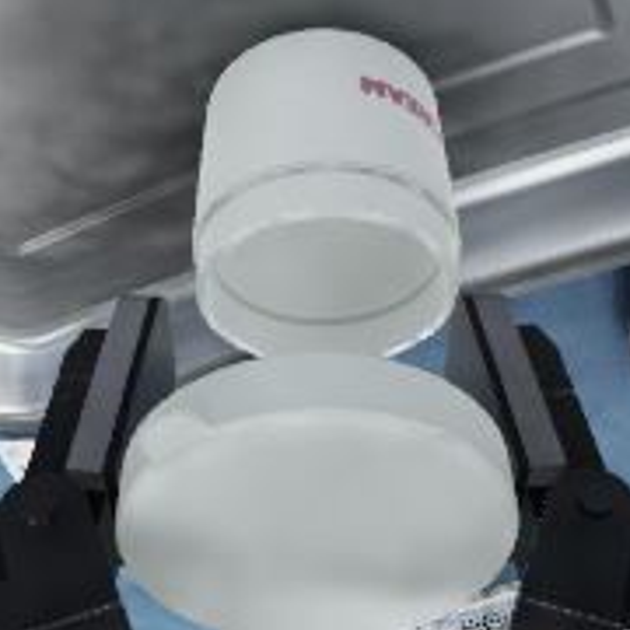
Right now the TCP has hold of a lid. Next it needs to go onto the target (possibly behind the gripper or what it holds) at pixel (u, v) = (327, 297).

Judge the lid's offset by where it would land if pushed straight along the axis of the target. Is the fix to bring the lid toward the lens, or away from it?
Away from the lens, 14.2 mm.
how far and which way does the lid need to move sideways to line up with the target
2.6 mm right
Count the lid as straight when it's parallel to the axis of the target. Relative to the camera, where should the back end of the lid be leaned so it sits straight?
Away from the camera
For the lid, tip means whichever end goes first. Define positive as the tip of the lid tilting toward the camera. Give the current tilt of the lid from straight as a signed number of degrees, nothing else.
-12.5
